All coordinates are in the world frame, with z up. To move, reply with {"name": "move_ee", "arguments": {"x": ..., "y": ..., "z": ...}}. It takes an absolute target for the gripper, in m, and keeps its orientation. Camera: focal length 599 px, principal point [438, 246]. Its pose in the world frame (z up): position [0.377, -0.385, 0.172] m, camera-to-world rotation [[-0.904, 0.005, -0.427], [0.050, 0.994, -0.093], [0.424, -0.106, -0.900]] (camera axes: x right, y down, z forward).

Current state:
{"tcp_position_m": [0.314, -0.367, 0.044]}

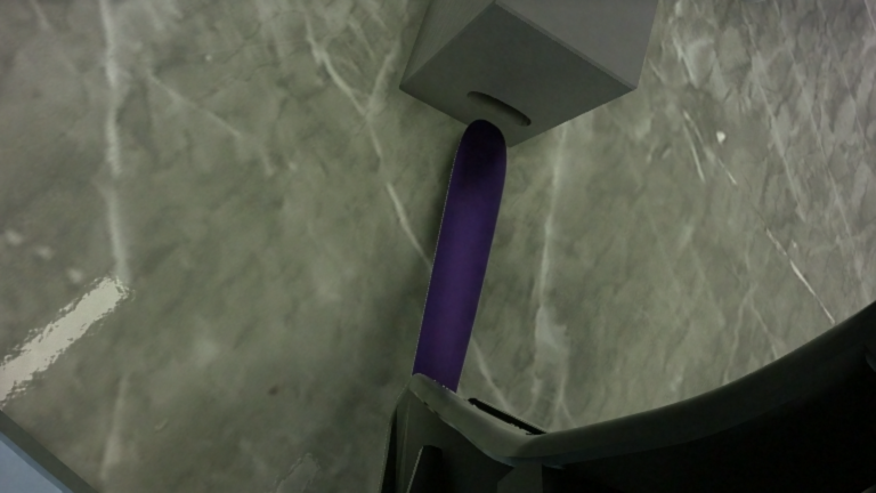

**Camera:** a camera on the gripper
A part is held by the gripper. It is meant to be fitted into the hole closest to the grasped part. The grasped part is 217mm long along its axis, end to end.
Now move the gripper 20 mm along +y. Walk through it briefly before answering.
Now at [0.314, -0.367, 0.044]
Move by [0.000, 0.020, 0.000]
x: 0.314 + 0.000 = 0.314
y: -0.367 + 0.020 = -0.347
z: 0.044 + 0.000 = 0.044
Final answer: {"name": "move_ee", "arguments": {"x": 0.314, "y": -0.347, "z": 0.044}}
